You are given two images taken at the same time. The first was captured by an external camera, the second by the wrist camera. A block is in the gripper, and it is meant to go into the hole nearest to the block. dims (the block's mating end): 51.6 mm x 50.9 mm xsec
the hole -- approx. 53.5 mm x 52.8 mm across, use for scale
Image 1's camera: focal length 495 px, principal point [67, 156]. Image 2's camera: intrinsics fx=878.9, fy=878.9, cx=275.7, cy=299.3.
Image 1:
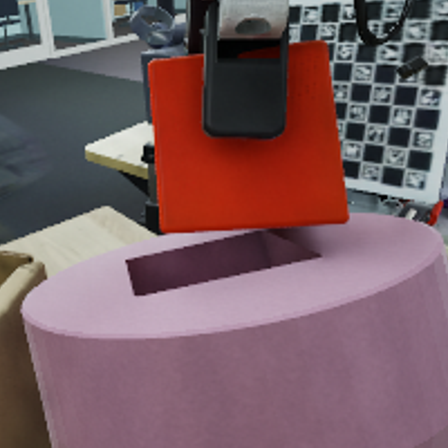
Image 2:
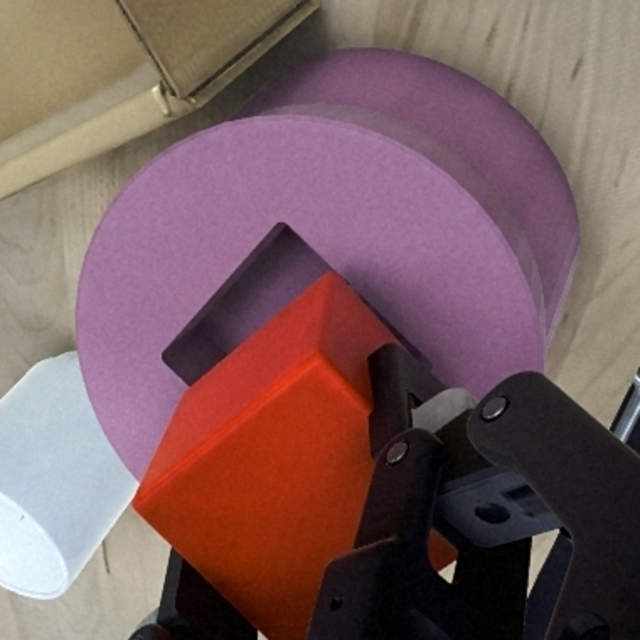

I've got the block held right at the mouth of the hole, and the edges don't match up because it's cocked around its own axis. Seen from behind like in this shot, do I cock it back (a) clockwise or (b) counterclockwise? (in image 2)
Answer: b
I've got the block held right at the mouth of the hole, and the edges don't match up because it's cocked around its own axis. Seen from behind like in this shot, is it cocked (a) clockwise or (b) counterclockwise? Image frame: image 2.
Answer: a
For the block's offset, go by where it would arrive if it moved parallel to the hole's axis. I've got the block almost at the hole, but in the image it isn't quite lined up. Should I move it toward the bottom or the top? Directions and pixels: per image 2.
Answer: top
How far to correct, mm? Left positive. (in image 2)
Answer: 10.9 mm
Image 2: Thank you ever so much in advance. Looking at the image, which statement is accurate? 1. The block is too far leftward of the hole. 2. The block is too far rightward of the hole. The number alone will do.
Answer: 2
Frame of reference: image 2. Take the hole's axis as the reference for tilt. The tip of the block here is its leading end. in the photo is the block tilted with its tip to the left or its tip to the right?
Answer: left
